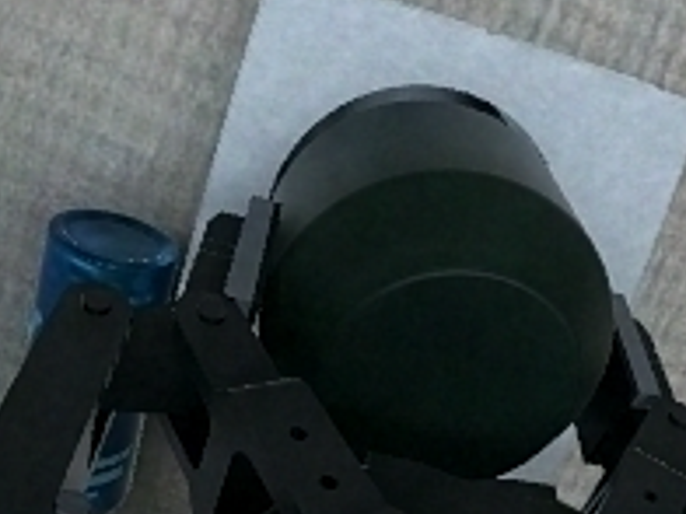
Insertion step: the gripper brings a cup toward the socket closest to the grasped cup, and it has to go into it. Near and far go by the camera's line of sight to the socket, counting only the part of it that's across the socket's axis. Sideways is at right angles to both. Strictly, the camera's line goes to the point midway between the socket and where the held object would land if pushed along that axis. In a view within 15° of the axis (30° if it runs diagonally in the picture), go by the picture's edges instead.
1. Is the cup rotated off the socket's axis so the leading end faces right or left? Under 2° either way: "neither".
Right

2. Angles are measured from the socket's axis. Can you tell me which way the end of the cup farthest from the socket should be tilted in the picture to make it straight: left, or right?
Right

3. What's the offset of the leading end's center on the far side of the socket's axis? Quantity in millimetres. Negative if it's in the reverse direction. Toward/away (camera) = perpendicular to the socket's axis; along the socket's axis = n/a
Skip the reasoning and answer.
+1.0

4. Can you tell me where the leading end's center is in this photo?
[417, 248]

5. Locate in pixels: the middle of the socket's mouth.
[415, 232]

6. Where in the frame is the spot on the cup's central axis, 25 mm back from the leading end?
[427, 290]

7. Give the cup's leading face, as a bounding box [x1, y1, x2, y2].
[265, 100, 565, 377]

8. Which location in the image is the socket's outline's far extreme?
[467, 351]

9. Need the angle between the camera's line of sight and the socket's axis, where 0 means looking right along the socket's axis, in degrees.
21

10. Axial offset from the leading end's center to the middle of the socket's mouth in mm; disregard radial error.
Hard to tell from this far: probably 0 to 22 mm. A closer look would settle it.

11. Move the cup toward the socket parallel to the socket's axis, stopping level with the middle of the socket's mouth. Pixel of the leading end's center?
[413, 237]

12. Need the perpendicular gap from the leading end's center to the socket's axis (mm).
1.5
